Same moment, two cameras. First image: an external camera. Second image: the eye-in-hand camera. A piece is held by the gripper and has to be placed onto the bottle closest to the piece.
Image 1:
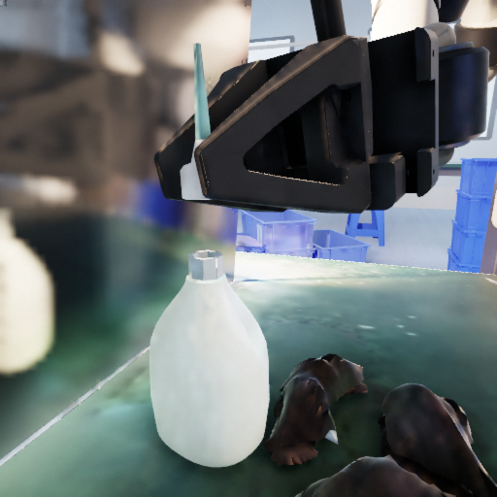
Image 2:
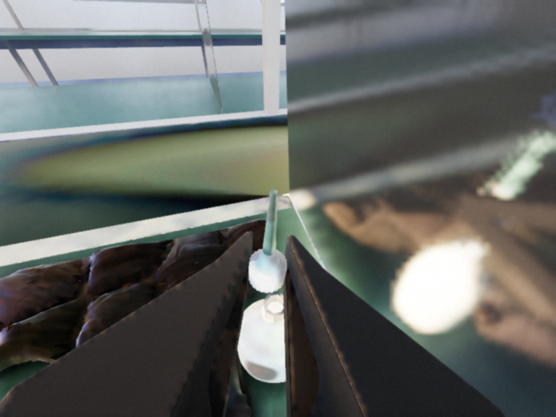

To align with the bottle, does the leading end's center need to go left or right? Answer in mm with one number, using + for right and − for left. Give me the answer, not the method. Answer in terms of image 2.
3.9
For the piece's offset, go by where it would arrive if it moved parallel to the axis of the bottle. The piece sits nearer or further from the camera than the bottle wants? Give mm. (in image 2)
Further, 2.7 mm.
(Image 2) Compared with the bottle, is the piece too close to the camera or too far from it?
Too far
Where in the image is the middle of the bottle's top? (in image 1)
[205, 254]
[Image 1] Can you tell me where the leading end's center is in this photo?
[207, 198]
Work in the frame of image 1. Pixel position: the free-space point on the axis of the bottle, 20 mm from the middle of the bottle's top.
[203, 198]
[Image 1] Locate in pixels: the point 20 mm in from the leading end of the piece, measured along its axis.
[203, 135]
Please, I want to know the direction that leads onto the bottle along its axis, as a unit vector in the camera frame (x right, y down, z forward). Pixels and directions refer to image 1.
[0.00, 0.97, 0.25]
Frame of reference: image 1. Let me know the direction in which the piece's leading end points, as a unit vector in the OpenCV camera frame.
[0.04, 0.98, 0.21]
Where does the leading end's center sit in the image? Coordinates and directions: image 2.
[266, 275]
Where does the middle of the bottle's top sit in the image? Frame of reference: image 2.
[275, 303]
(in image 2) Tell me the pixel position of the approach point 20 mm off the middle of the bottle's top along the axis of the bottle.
[275, 282]
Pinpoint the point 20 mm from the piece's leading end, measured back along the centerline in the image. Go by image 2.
[269, 247]
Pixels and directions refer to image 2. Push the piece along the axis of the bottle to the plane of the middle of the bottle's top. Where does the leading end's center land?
[267, 298]
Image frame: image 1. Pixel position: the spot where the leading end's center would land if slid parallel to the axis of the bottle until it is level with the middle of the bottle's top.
[208, 258]
